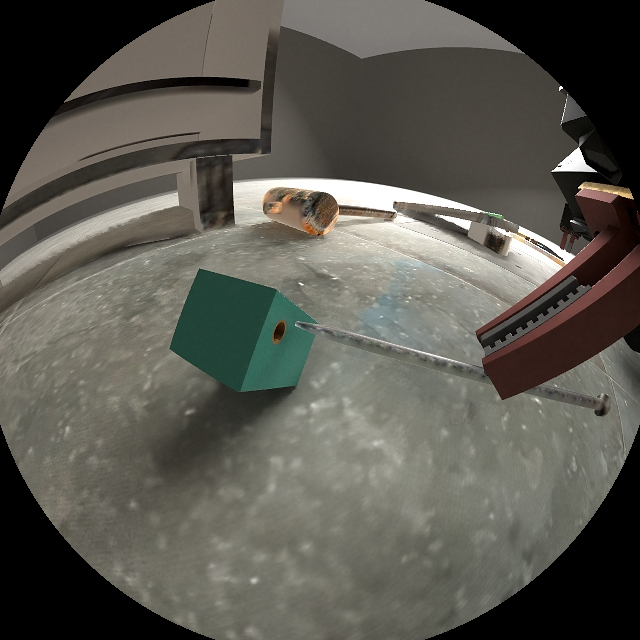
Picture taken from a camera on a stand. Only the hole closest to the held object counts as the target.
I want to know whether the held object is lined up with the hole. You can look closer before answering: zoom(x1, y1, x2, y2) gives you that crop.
zoom(260, 280, 360, 380)
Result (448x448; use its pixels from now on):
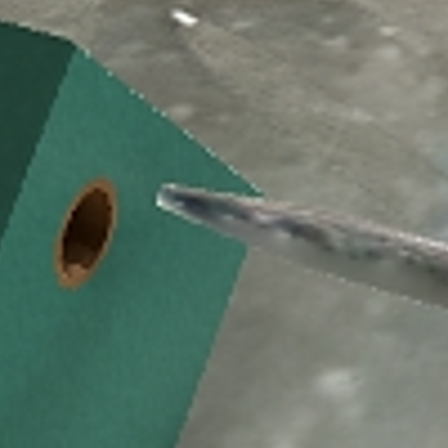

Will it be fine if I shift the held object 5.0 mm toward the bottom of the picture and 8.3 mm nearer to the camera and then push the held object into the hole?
No. Swing the held object's tail end 2° toward the bottom of the picture, pivoting on its leading end. Then make that move, and push it straight in.

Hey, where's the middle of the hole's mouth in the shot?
(86, 233)

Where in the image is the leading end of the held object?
(162, 195)

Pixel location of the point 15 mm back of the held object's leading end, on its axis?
(326, 242)

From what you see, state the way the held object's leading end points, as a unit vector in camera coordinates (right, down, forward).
[-0.92, -0.25, 0.31]

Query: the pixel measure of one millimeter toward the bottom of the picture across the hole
12.7

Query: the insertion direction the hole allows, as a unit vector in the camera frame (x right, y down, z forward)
[-0.91, -0.29, 0.31]

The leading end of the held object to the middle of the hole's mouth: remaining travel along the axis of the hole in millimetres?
1.5 mm

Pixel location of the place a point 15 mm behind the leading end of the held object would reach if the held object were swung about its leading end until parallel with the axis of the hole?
(324, 249)

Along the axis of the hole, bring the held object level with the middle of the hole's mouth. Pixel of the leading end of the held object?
(147, 190)
